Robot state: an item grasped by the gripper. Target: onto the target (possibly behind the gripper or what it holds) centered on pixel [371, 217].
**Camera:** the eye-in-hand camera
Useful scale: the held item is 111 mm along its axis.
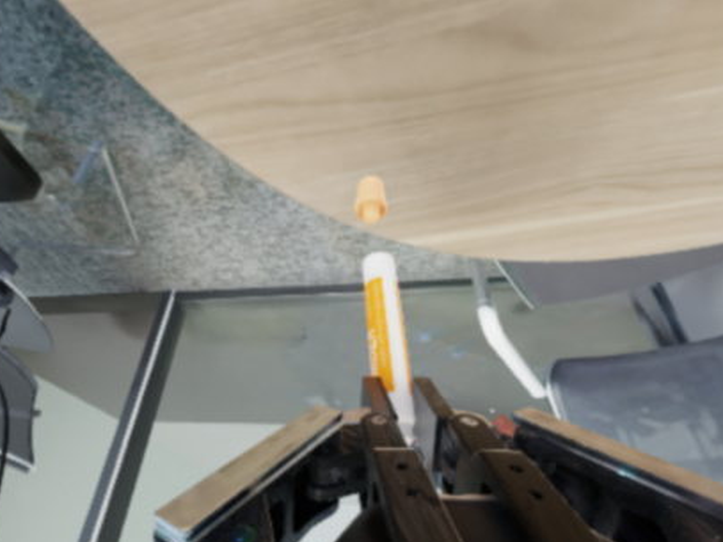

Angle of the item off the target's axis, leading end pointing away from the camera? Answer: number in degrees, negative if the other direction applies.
1
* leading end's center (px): [378, 262]
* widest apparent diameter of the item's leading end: 31 px
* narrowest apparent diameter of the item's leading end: 21 px
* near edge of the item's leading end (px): [378, 251]
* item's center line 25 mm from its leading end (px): [382, 298]
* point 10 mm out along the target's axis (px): [371, 229]
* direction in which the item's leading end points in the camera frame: [0.01, -0.84, 0.54]
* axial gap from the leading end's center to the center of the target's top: 33.8 mm
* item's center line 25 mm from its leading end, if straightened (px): [379, 299]
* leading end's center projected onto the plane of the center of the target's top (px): [377, 219]
